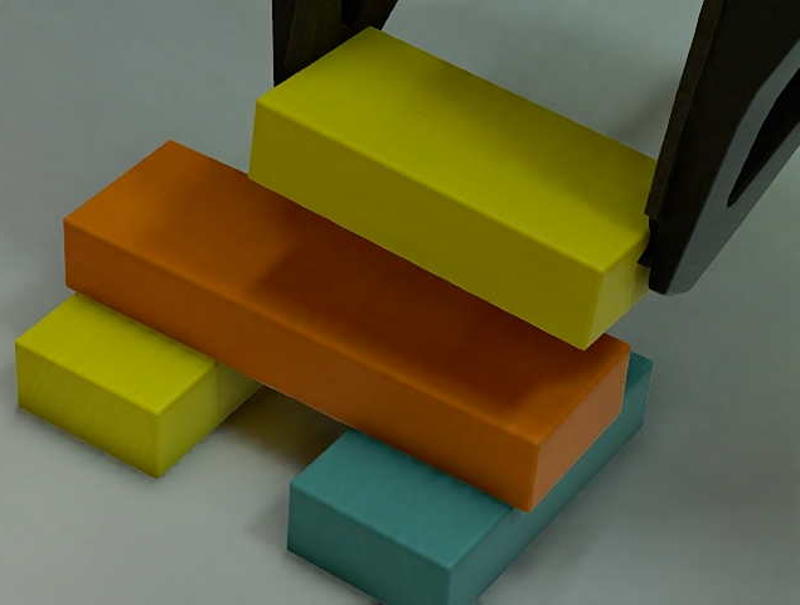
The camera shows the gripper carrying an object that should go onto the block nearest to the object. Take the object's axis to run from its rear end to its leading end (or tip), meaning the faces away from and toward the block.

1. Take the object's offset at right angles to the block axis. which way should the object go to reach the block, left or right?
left
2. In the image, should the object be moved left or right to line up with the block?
Left
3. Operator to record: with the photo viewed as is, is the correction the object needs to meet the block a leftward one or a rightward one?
Leftward
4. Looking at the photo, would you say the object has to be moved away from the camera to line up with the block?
Yes
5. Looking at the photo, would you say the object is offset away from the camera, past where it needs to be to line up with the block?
No
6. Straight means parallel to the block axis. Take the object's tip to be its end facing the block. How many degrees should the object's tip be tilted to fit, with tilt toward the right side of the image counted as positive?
4°
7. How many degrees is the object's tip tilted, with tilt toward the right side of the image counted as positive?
-4°
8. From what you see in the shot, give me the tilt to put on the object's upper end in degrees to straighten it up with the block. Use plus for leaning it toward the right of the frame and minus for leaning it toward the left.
-4°
